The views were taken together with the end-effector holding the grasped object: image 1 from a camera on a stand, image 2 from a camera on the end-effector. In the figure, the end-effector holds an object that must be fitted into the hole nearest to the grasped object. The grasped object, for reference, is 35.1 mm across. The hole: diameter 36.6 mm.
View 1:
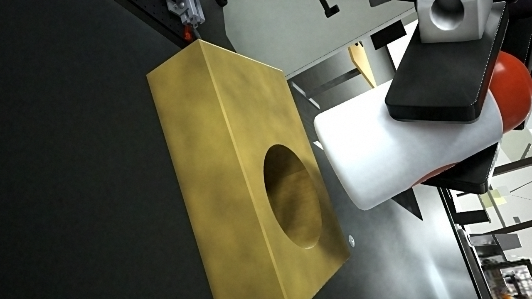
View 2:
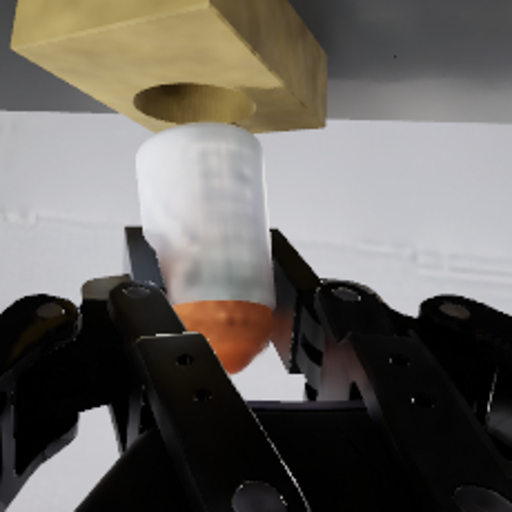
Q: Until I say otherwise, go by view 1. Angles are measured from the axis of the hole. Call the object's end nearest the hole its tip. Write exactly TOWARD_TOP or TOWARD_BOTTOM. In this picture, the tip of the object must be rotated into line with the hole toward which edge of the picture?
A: TOWARD_TOP

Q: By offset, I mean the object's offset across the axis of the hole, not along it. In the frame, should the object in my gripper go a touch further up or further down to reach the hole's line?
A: down

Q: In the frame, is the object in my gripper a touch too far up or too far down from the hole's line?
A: up

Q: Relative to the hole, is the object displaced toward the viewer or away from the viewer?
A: Away from the viewer

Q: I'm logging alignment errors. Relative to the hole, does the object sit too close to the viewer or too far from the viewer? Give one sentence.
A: It sits too far from the viewer.

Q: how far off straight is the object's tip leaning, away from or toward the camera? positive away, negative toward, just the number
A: -13°

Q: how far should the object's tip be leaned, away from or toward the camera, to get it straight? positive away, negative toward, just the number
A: +13°

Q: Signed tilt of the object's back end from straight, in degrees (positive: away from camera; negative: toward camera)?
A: +13°
